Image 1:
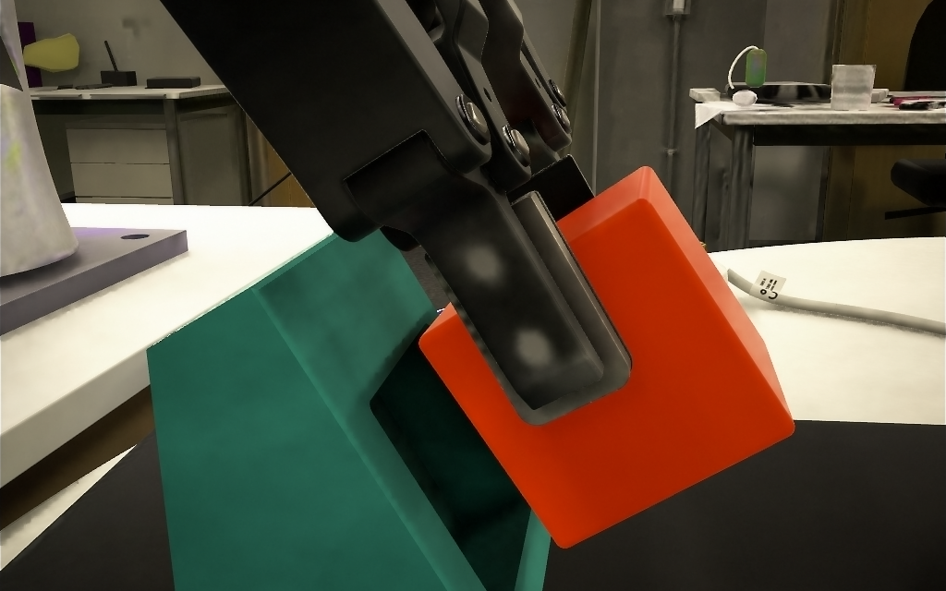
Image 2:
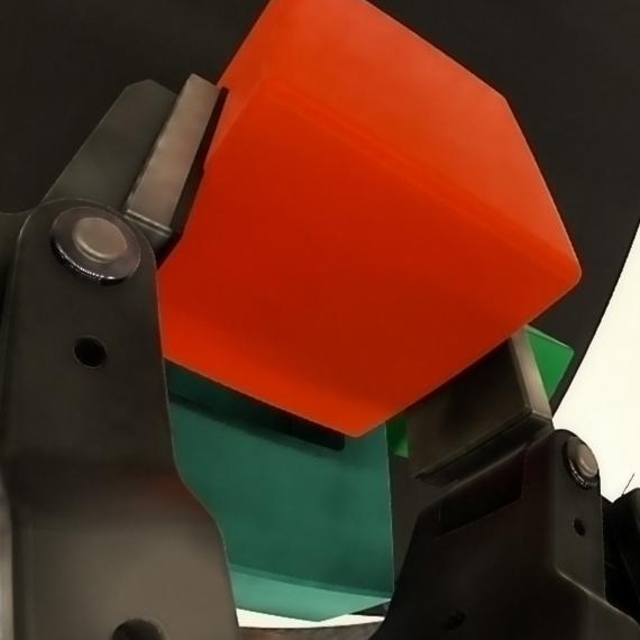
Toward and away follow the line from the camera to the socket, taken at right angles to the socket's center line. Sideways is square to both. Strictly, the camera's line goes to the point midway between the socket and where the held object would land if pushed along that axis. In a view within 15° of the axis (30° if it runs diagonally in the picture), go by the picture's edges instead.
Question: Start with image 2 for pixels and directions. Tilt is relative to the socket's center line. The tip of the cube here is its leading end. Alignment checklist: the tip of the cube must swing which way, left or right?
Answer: right
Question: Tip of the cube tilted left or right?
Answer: Left
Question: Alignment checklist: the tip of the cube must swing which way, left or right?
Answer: right
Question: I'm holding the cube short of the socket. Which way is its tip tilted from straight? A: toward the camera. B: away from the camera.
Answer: B
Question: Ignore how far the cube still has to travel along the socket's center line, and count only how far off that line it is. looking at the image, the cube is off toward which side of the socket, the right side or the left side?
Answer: the left side
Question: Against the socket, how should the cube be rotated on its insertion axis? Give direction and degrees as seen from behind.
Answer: Anticlockwise 2°
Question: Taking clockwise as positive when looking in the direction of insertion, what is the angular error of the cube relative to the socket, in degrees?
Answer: 2°
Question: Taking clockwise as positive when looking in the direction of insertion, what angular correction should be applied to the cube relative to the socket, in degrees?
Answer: -2°
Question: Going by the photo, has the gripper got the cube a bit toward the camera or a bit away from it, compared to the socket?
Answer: A bit toward the camera, 6 mm.
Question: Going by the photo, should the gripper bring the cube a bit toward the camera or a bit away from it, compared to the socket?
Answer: A bit away from the camera, 6 mm.
